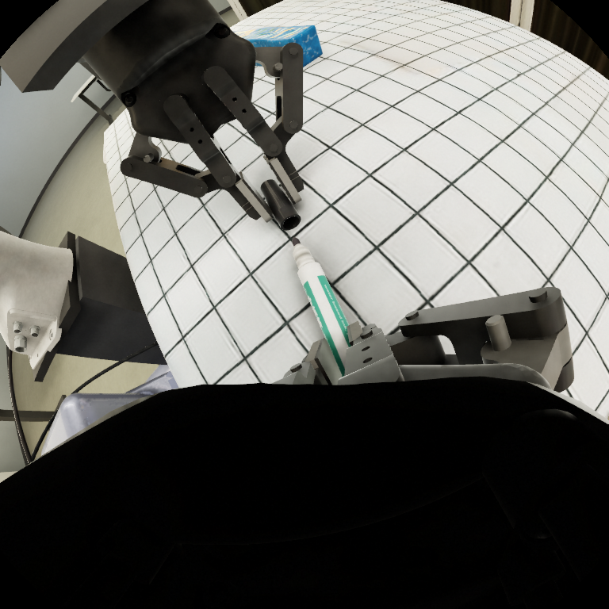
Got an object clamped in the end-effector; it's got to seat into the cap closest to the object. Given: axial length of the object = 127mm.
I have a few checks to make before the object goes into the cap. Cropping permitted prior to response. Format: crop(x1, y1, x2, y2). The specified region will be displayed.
crop(240, 190, 340, 290)
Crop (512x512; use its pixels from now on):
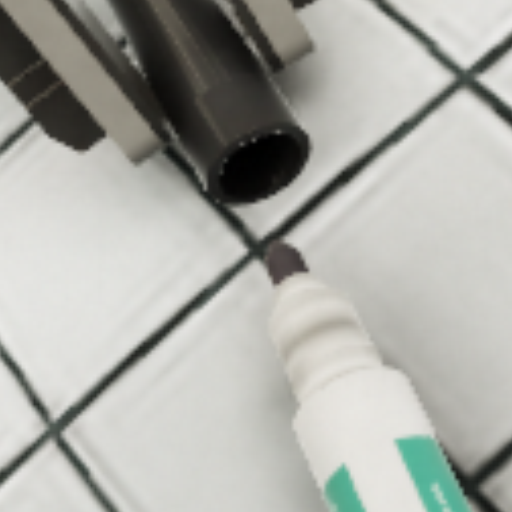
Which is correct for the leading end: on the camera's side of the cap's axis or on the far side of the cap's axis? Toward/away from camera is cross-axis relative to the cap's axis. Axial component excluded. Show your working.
Leading end at (274, 241), cap at (260, 166)
Gap along the axis ≈ 13.5 mm
Pushed straight in, it lands at (232, 169)
Its miss has a component of 11.3 px towards the camera
Scale that way ≈ 4.38 px/mm
Offset = 11.3 / 4.38 = 2.6 mm
Answer: camera's side
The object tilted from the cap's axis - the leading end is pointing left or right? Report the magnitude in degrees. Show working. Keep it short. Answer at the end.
Leading end at (274, 241)
30 mm back along its center line: (362, 430)
If it were straight, that would be at (379, 423)
The difference has a component of 18.1 px left
At about 8.37 px/mm, that's 18.1 / 8.37 = 2.2 mm
Its back end leans asin(2.2 / 30) = 4° that way, so its leading end points right
Answer: 4° right
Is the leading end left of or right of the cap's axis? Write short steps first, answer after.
Leading end at (274, 241), cap at (260, 166)
Gap along the axis ≈ 13.5 mm
Pushed straight in, it lands at (232, 169)
Its miss has a component of 25.8 px left
Scale that way ≈ 7.42 px/mm
Offset = 25.8 / 7.42 = 3.5 mm
Answer: left
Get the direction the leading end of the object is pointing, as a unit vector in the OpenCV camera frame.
[-0.37, -0.86, 0.35]
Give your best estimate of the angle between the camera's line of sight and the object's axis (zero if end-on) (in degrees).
56
